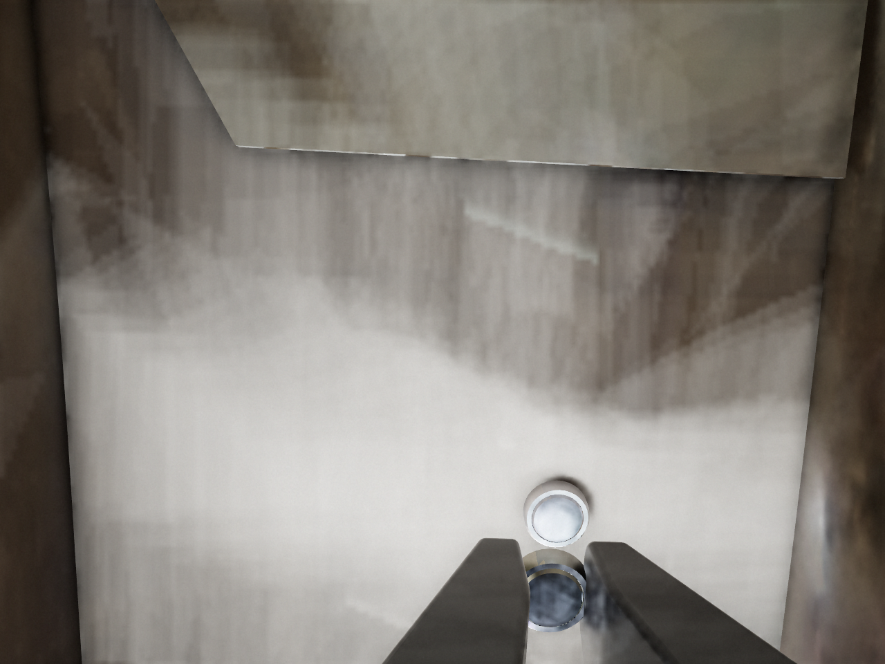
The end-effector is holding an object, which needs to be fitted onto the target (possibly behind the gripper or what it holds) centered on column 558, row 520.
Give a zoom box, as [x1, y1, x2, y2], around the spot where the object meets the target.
[390, 350, 660, 620]
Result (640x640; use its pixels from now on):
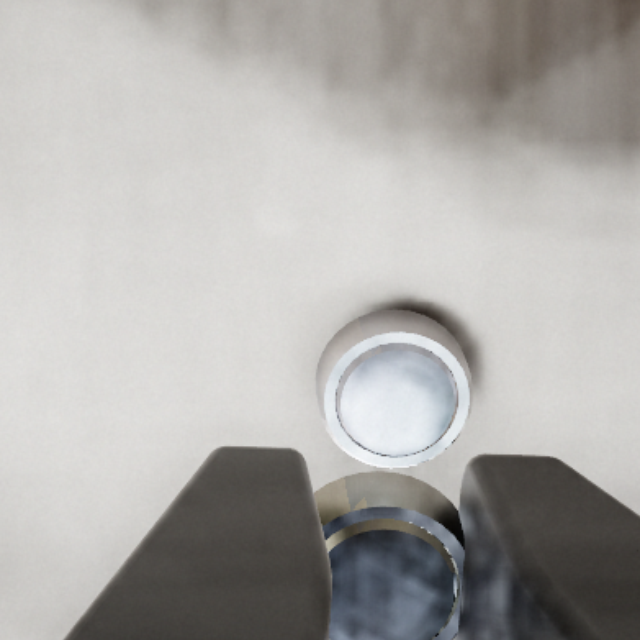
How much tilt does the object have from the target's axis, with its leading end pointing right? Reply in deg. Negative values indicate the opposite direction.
+1
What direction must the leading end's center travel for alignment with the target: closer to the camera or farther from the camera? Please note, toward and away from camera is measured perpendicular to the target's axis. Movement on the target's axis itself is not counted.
farther
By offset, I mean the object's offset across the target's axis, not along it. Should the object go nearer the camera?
No
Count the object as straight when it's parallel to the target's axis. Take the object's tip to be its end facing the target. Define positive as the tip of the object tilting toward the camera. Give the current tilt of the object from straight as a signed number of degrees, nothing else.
2
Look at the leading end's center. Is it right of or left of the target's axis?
left
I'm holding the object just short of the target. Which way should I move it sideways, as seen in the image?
Right.
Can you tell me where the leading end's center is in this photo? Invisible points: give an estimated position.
(374, 553)
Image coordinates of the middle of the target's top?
(398, 405)
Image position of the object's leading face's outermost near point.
(354, 469)
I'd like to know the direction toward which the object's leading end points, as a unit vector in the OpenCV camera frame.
[0.00, -0.28, 0.96]
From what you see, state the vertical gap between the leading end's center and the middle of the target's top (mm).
25 mm
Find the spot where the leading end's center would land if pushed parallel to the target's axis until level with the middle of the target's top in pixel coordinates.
(330, 339)
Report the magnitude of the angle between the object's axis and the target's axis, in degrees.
2°
